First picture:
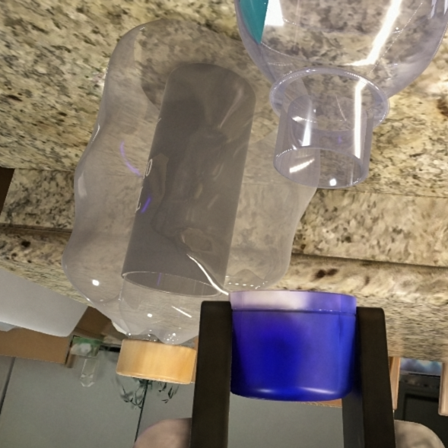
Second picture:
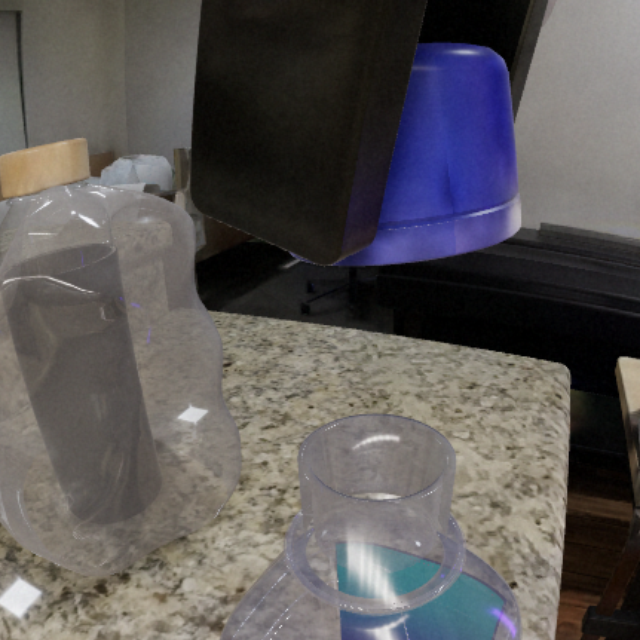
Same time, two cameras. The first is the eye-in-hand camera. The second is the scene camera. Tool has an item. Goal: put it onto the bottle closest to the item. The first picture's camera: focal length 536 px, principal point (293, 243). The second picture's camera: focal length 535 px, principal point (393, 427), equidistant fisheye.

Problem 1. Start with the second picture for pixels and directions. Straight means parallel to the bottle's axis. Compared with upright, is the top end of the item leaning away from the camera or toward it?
toward

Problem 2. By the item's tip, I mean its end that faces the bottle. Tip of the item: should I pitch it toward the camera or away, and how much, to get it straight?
Toward, 2°

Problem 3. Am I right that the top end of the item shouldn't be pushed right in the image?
No

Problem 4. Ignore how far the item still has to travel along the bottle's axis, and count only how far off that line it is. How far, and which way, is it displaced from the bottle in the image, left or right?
2.7 mm right

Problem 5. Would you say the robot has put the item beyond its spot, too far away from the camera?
Yes
